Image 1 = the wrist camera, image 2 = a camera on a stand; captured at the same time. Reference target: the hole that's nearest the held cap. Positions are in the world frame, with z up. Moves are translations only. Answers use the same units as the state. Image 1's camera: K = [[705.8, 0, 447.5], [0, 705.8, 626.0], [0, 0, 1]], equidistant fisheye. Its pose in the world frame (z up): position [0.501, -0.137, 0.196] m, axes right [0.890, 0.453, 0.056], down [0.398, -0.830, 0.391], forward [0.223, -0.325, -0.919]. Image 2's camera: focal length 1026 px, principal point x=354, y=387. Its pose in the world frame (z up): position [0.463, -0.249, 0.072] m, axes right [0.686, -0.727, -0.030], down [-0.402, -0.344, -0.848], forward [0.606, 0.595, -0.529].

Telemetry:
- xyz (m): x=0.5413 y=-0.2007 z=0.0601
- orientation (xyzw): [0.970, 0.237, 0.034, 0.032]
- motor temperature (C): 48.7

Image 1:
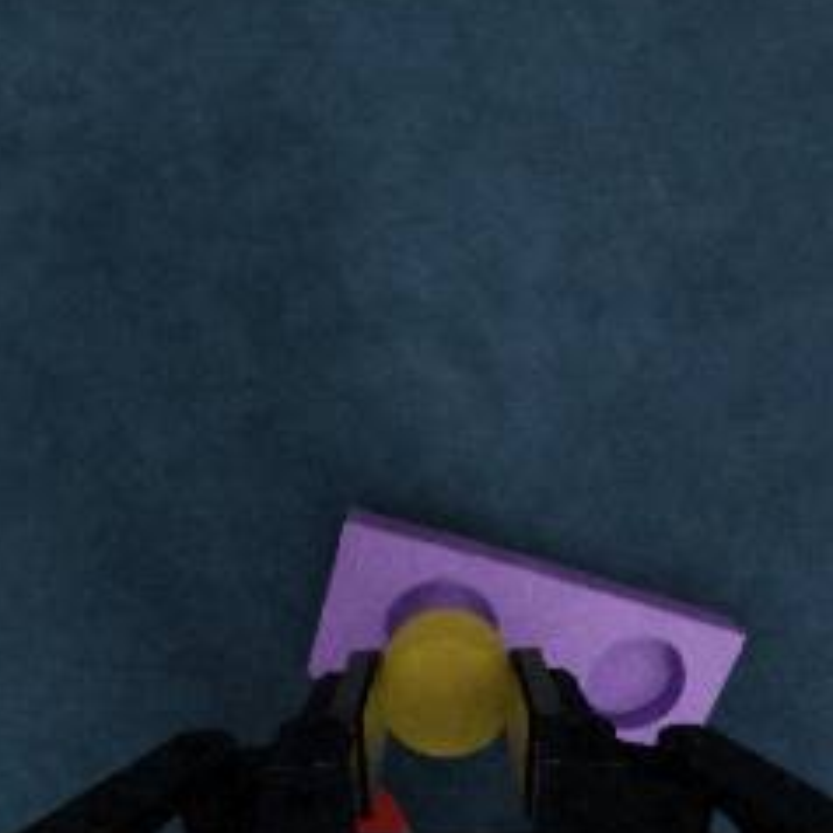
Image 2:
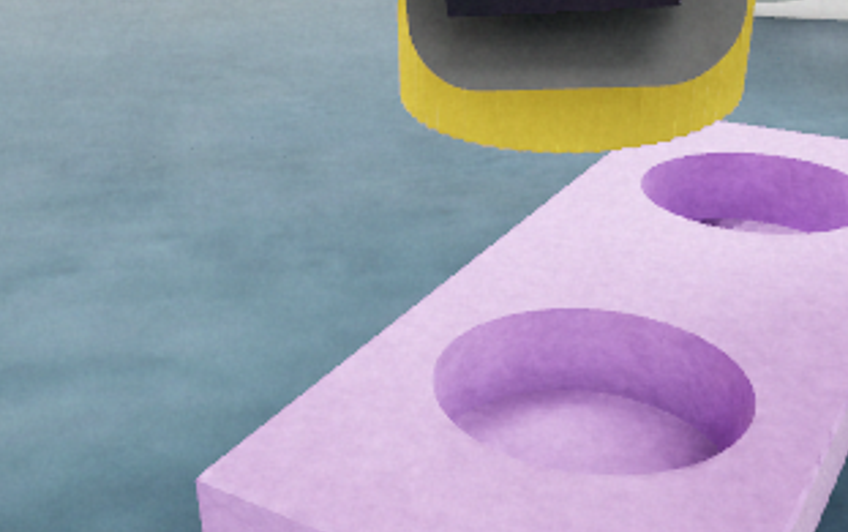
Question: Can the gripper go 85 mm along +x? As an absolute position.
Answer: x=0.6263 y=-0.2007 z=0.0601

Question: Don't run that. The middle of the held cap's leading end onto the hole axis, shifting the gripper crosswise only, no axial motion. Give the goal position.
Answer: x=0.5433 y=-0.2050 z=0.0601
